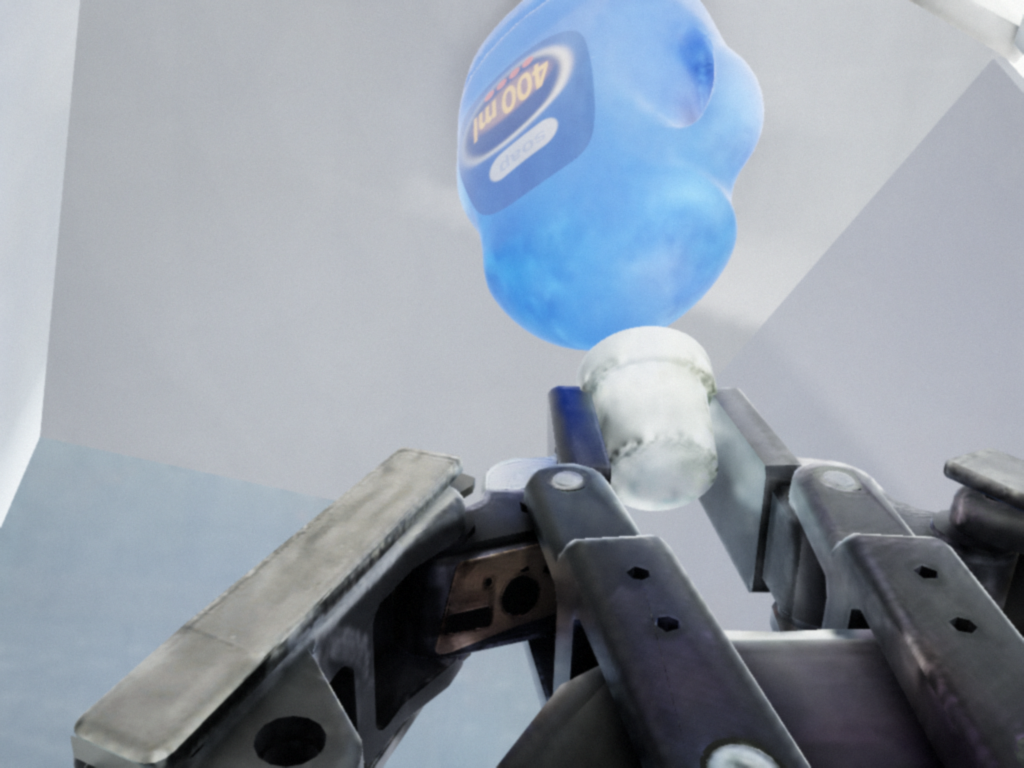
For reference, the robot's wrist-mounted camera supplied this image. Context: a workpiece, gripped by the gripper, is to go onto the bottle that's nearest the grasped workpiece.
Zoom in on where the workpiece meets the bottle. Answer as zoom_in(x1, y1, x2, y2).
zoom_in(490, 220, 810, 540)
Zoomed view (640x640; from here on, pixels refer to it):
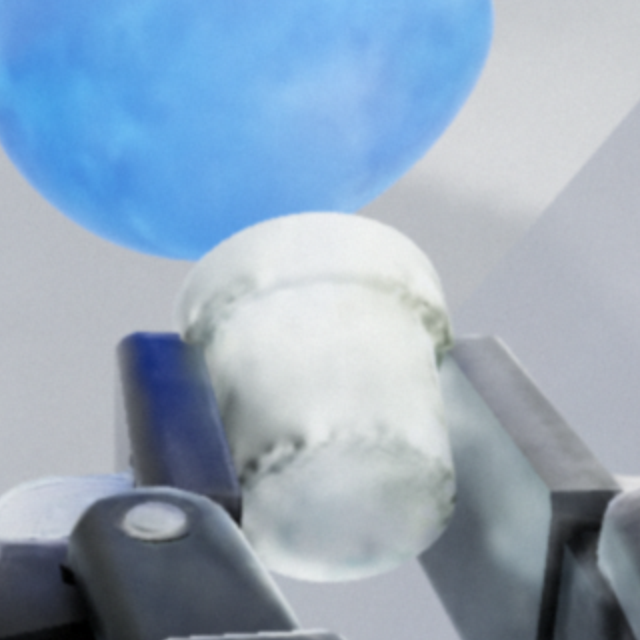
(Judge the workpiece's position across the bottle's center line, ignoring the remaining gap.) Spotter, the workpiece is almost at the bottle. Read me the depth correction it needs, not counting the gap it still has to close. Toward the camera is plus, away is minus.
+3 mm
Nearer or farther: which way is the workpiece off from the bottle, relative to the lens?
Farther
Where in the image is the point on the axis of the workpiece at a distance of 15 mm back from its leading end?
[327, 428]
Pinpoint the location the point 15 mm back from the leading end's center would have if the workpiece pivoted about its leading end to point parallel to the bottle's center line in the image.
[330, 436]
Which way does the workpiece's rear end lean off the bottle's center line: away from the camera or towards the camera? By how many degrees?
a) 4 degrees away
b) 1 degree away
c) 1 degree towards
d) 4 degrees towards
d
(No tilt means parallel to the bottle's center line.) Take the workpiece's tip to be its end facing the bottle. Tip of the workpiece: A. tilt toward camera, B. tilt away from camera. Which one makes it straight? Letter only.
A
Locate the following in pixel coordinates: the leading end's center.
[305, 314]
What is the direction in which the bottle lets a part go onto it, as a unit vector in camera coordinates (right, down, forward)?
[-0.04, -0.73, 0.68]
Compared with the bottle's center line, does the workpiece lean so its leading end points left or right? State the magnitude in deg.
1 degree right
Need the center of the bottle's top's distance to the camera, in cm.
17.8 cm
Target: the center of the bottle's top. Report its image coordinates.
[280, 182]
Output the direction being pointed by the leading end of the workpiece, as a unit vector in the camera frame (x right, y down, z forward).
[-0.02, -0.68, 0.74]
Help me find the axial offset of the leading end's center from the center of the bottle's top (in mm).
15
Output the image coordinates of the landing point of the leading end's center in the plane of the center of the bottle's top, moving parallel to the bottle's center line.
[284, 206]
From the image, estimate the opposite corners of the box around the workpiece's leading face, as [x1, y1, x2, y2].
[172, 209, 441, 408]
